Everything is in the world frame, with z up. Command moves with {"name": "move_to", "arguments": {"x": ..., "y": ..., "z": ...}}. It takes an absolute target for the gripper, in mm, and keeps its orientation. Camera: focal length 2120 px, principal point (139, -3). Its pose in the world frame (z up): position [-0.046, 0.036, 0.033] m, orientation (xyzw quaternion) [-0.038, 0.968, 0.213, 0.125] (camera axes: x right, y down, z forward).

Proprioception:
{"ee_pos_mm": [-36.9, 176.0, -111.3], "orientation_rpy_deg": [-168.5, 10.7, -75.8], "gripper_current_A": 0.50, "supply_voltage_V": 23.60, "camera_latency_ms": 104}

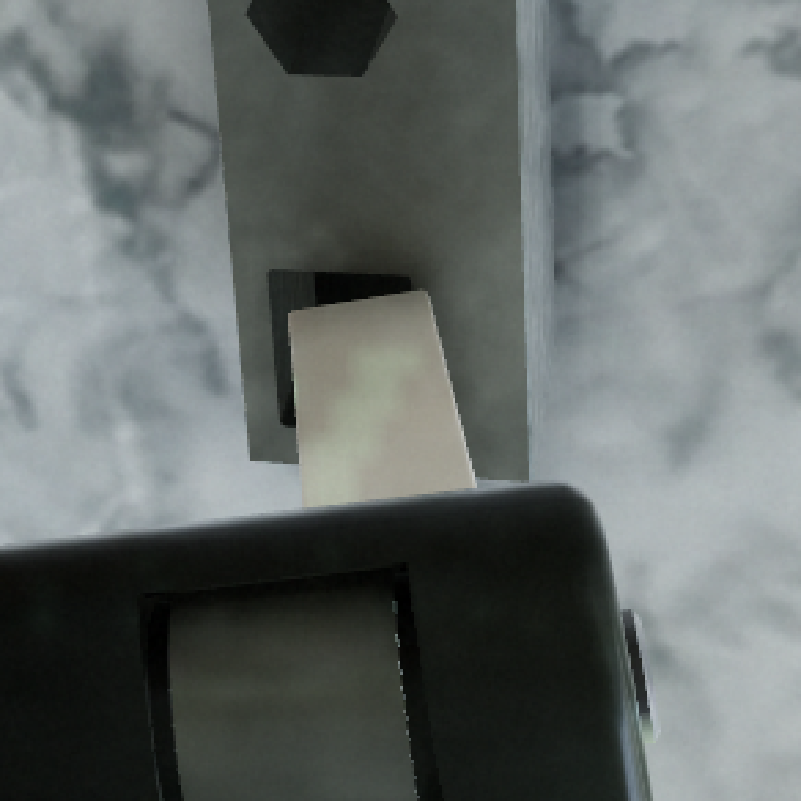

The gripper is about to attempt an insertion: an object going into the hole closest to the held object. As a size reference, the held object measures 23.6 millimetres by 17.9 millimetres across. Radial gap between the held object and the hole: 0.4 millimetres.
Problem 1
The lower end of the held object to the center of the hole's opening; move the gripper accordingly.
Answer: {"name": "move_to", "arguments": {"x": -32.4, "y": 175.2, "z": -116.0}}
